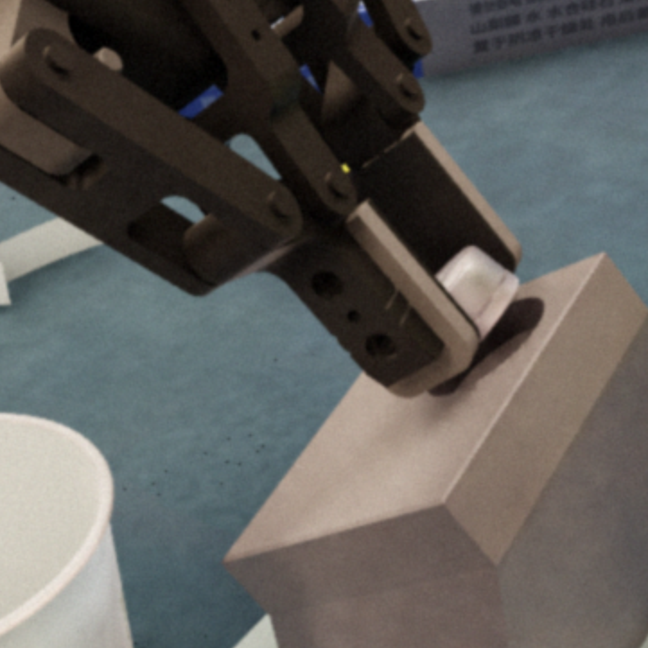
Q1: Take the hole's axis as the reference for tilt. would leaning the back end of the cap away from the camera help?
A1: no
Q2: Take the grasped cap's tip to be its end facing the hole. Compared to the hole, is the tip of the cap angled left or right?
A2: Right.
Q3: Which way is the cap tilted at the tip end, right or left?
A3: Right
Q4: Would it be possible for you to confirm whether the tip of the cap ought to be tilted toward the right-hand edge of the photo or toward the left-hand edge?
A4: It ought to be tilted toward the left-hand edge.
